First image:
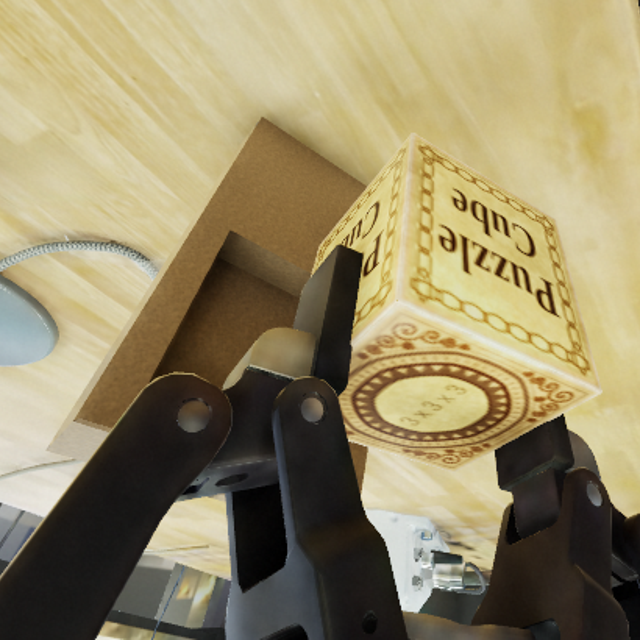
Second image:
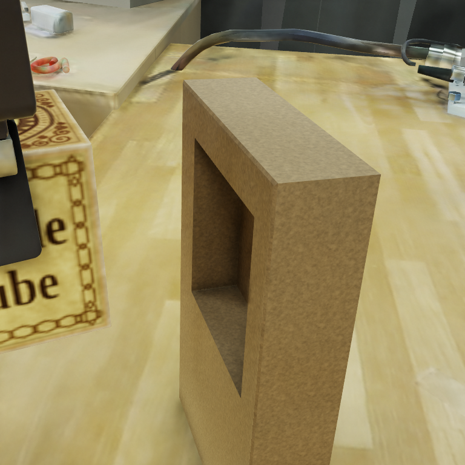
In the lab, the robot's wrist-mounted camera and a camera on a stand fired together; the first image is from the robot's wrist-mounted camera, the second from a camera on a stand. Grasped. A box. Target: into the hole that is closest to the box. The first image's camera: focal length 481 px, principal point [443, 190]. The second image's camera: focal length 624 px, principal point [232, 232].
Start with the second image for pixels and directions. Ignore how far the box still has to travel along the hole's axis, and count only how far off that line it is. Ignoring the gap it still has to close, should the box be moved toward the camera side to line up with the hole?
Yes
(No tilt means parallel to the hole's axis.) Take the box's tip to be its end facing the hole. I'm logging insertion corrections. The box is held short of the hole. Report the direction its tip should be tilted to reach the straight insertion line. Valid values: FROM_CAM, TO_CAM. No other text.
TO_CAM
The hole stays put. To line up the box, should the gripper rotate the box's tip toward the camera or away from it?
Rotate the tip 4.0° toward the camera.
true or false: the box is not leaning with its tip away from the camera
false
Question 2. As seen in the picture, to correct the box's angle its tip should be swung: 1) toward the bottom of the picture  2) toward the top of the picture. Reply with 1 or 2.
1
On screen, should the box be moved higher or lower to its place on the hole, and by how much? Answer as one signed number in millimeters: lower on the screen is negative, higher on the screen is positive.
-23.6 mm
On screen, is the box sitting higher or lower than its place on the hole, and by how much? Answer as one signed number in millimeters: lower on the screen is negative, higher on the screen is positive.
+23.6 mm
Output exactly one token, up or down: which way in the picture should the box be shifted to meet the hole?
down
